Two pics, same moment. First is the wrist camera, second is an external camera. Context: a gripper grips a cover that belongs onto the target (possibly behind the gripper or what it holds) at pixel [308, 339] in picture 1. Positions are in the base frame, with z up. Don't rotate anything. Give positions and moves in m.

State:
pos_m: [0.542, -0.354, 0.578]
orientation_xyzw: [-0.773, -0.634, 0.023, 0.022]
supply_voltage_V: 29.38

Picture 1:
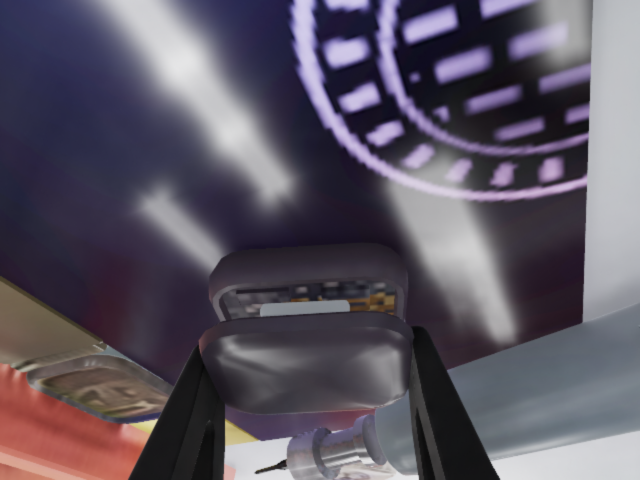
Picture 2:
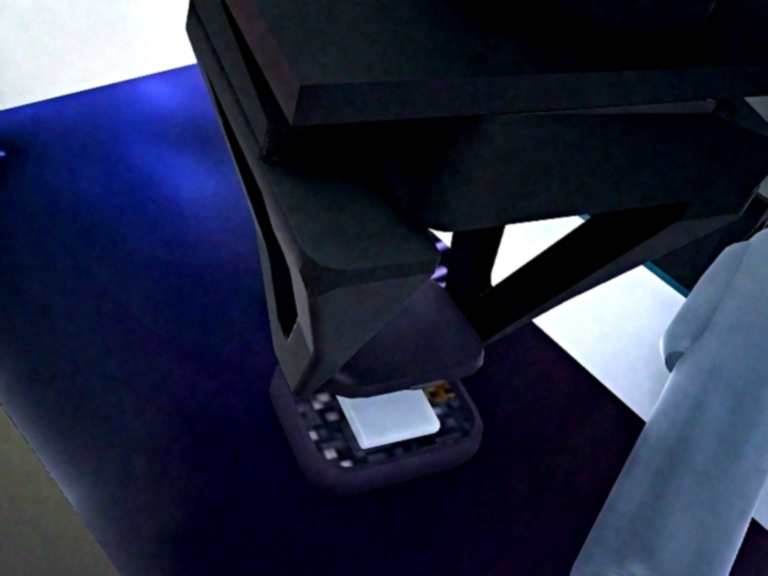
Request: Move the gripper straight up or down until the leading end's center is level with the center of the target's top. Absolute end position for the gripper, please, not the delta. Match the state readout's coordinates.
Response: [0.542, -0.354, 0.568]
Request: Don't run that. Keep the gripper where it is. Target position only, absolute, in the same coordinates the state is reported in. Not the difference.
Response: [0.542, -0.354, 0.578]
